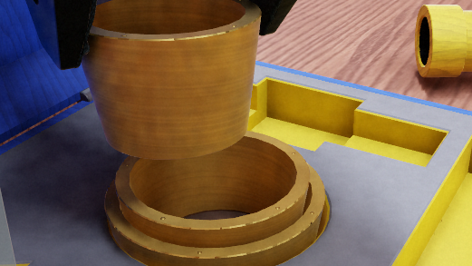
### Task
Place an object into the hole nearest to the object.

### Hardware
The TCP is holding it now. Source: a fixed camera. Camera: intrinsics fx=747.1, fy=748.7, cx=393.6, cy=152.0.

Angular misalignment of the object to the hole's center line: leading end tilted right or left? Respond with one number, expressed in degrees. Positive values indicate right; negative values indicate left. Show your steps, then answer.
Leading end at (178, 130)
30 mm back along its center line: (167, 12)
If it were straight, that would be at (170, 15)
The difference has a component of 3.9 px left
At about 4.5 px/mm, that's 3.9 / 4.5 = 0.9 mm
Its top leans asin(0.9 / 30) = 2° that way, so its leading end points right
Final answer: 2

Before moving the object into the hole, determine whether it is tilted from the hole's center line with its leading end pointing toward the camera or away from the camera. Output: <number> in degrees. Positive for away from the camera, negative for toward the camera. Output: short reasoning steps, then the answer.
Leading end at (178, 130)
30 mm back along its center line: (167, 12)
If it were straight, that would be at (170, 15)
The difference has a component of 3.8 px away from the camera
At about 1.5 px/mm, that's 3.8 / 1.5 = 2.5 mm
Its top leans asin(2.5 / 30) = 5° that way, so its leading end points toward the camera
Final answer: -5

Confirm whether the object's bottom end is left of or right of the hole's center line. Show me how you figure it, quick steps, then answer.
Leading end at (178, 130), hole at (214, 172)
Gap along the axis ≈ 15.1 mm
Pushed straight in, it lands at (181, 182)
Its miss has a component of 33.6 px left
Scale that way ≈ 3.92 px/mm
Offset = 33.6 / 3.92 = 8.6 mm
Final answer: Left

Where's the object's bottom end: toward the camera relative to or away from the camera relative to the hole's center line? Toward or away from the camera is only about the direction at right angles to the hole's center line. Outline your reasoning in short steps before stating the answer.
Leading end at (178, 130), hole at (214, 172)
Gap along the axis ≈ 15.1 mm
Pushed straight in, it lands at (181, 182)
Its miss has a component of 7.3 px toward the camera
Scale that way ≈ 2.01 px/mm
Offset = 7.3 / 2.01 = 3.6 mm
Final answer: Toward

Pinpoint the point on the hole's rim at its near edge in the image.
(219, 219)

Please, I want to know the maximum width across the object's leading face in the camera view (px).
143

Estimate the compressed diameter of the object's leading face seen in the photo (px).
55

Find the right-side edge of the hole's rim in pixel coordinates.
(296, 168)

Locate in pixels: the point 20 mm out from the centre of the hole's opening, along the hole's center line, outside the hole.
(212, 105)

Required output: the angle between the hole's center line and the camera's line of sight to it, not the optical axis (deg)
58
